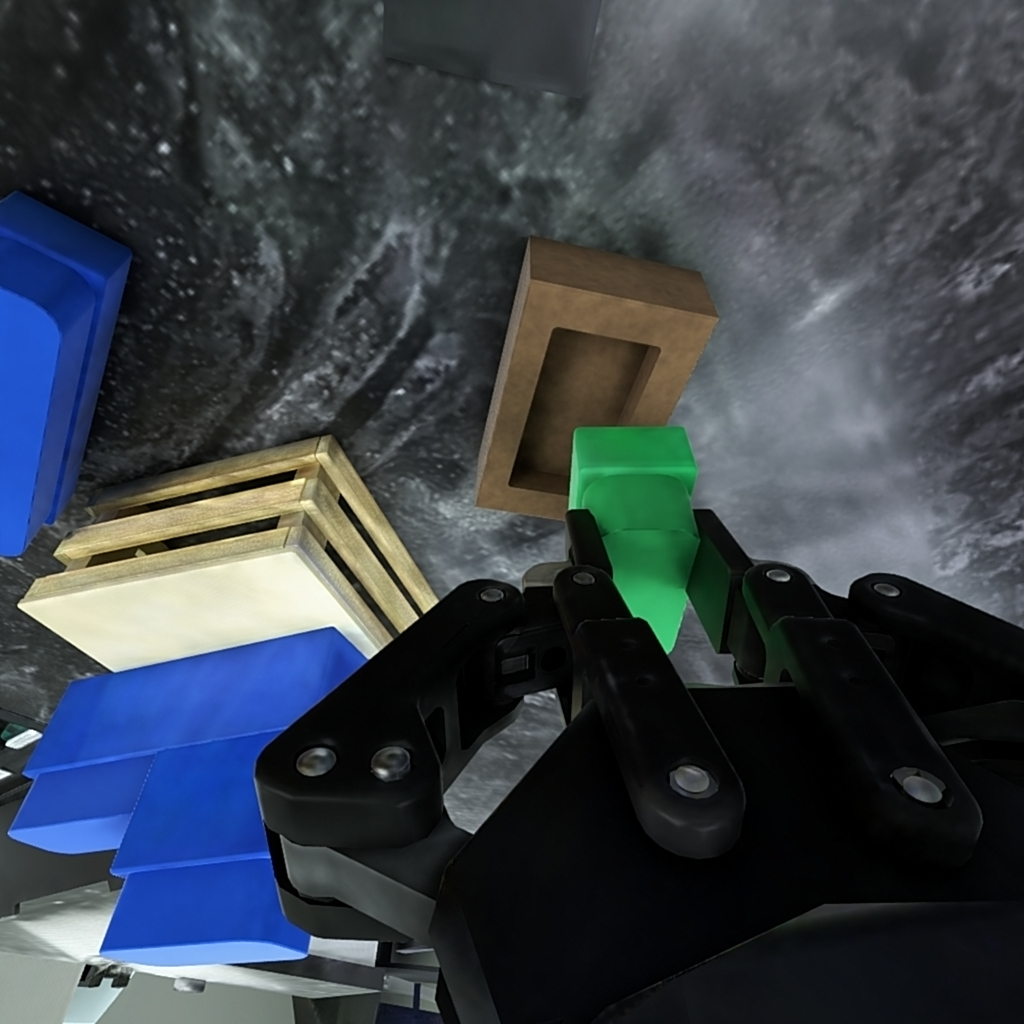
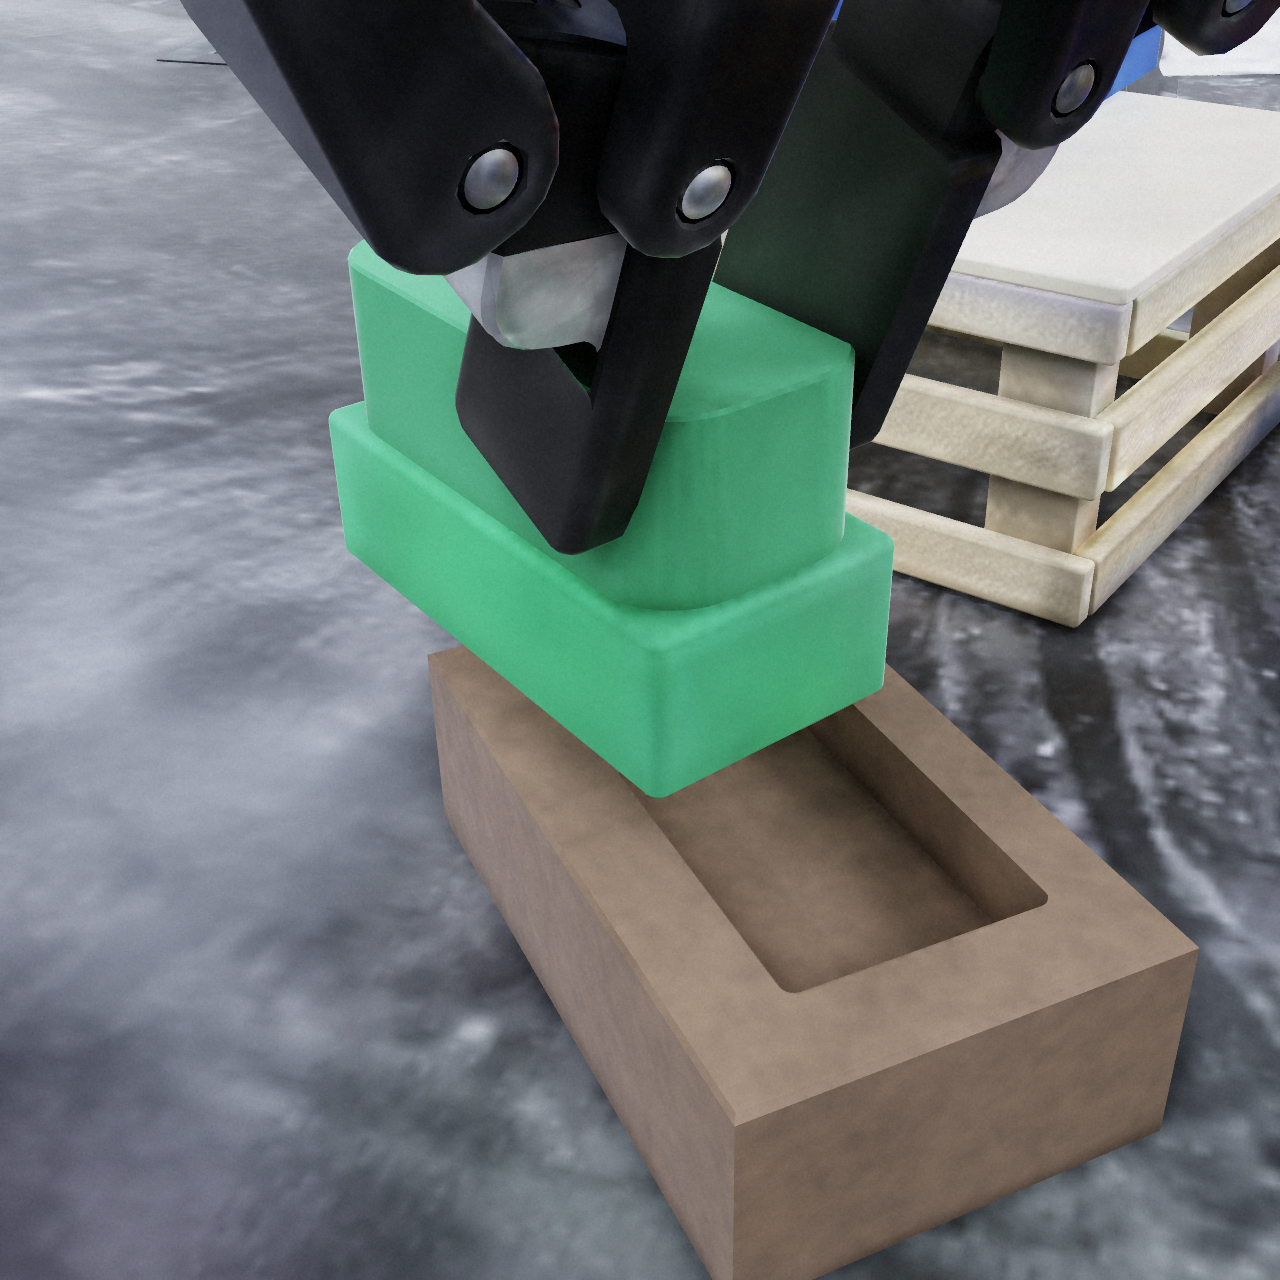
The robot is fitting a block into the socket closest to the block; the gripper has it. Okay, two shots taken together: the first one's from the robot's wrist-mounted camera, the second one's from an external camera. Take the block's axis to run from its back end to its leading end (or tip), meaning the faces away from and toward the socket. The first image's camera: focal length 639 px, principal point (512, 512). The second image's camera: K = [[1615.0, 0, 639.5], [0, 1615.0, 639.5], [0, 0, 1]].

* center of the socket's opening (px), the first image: (577, 424)
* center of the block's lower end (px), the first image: (618, 506)
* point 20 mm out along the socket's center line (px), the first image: (581, 466)
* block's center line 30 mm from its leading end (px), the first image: (630, 580)
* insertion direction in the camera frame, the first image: [0.01, -0.73, 0.69]
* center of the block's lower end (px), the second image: (595, 611)
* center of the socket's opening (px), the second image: (775, 778)
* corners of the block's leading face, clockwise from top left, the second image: (341, 546), (551, 471), (889, 686), (655, 803)
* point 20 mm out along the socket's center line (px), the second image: (779, 634)
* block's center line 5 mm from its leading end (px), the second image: (594, 574)
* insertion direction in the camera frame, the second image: [0.02, 0.85, 0.53]
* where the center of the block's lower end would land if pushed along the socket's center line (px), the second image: (601, 752)
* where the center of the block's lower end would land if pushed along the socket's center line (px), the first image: (612, 463)

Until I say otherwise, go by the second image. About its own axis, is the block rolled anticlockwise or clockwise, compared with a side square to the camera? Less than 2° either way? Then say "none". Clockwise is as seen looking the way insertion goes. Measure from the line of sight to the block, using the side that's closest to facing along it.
anticlockwise

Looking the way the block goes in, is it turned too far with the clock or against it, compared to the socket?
Against it

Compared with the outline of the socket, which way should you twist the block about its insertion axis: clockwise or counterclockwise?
Twist it clockwise.

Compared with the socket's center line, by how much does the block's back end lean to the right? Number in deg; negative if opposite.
0

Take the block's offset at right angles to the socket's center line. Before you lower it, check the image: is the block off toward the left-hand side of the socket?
Yes

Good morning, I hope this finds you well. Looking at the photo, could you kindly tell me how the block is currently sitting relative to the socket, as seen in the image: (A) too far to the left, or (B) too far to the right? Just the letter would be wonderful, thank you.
A

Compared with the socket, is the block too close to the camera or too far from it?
Too far

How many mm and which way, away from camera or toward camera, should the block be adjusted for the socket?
5.4 mm toward the camera.

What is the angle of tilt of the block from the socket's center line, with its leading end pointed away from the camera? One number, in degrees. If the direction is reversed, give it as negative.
1

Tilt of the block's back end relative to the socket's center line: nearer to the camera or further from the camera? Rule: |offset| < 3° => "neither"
neither
